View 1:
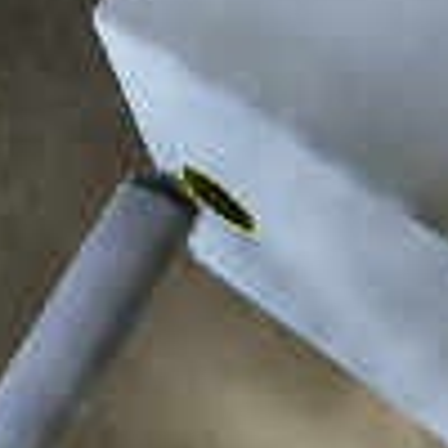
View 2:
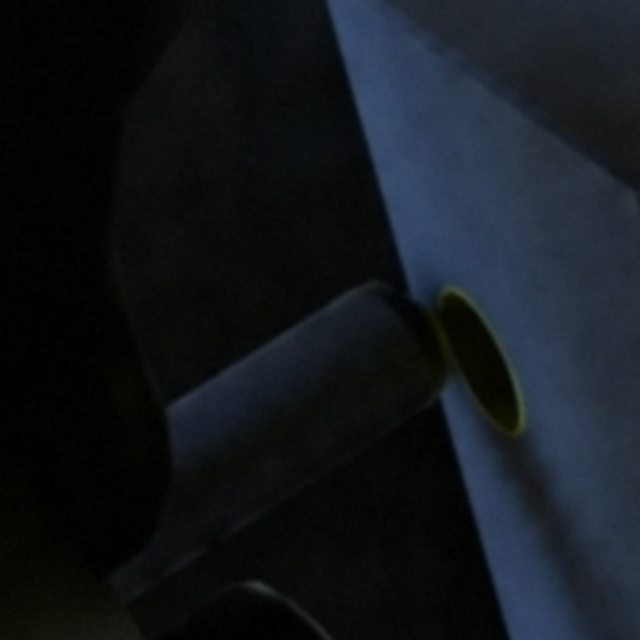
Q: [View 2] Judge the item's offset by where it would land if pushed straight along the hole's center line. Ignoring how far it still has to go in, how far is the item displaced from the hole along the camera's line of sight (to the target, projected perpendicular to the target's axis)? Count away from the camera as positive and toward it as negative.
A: +2.5 mm

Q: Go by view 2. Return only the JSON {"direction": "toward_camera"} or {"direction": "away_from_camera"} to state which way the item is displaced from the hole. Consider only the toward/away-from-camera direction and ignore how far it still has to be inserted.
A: {"direction": "away_from_camera"}

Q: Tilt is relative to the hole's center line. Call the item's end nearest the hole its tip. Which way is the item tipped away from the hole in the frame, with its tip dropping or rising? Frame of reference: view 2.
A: rising

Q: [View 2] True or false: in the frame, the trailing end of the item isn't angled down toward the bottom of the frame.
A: False

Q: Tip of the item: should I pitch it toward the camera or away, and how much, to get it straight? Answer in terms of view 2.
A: Toward, 10°

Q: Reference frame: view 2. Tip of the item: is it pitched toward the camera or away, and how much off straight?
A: Away, 10°

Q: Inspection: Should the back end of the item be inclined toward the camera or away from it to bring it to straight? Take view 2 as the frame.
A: The back end should be inclined 10° away from the camera.

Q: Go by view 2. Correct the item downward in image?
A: Yes
